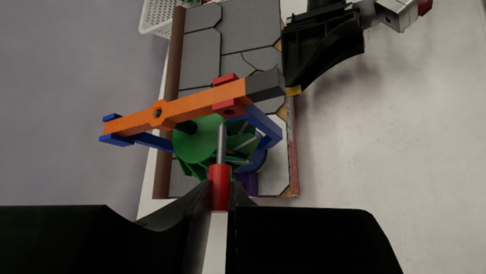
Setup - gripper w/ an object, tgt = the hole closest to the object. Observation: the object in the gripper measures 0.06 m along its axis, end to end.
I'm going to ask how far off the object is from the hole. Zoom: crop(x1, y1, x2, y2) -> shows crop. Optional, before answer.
crop(170, 70, 270, 170)
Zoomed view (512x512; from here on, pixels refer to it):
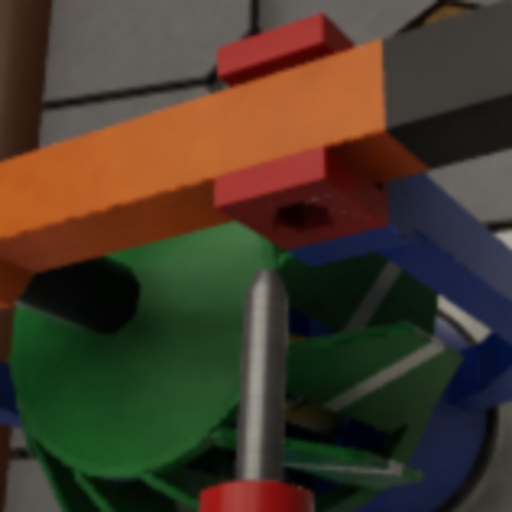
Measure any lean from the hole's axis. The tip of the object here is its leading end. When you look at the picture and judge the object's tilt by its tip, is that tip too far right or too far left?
The tip is too far right.
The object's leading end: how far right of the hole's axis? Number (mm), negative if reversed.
-4.9
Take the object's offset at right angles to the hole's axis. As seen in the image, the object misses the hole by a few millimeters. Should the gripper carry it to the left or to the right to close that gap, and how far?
To the right, 4.9 mm
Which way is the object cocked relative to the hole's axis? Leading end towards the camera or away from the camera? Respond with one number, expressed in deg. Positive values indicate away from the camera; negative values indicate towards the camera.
5.9
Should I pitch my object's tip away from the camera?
No.
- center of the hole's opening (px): (302, 217)
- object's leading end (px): (267, 273)
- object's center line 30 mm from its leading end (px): (258, 481)
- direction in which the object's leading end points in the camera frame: [0.00, -0.91, 0.41]
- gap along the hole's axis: 8.8 mm
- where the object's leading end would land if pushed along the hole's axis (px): (267, 214)
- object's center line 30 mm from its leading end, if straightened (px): (267, 487)
